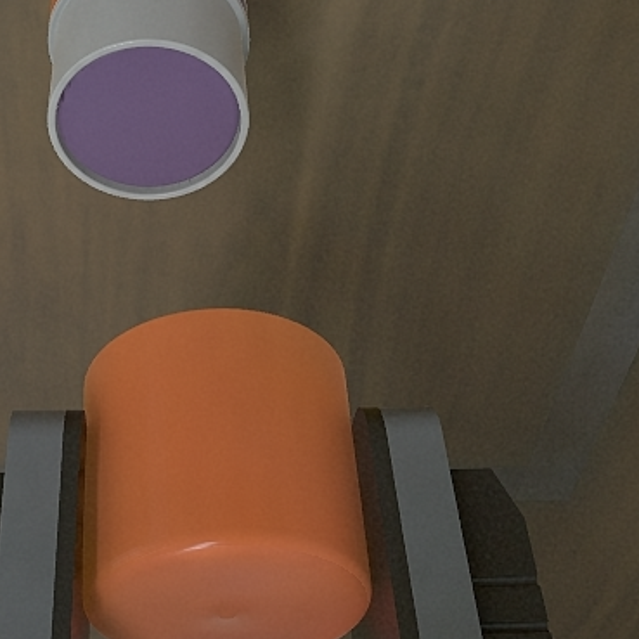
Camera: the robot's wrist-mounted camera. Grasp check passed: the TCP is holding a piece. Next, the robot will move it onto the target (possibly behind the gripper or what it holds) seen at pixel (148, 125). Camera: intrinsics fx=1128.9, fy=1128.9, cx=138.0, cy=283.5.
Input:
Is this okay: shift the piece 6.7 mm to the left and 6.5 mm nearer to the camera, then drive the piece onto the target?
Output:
No. Swing the piece's tail end 4° nearer to the camera, pivoting on its leading end. Then make that move, and slide it straight on.
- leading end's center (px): (213, 388)
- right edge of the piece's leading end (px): (344, 385)
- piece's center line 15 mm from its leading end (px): (221, 517)
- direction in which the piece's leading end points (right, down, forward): [-0.01, -0.76, 0.65]
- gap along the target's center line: 36.3 mm
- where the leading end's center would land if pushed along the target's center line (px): (203, 164)
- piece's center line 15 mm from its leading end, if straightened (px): (219, 512)
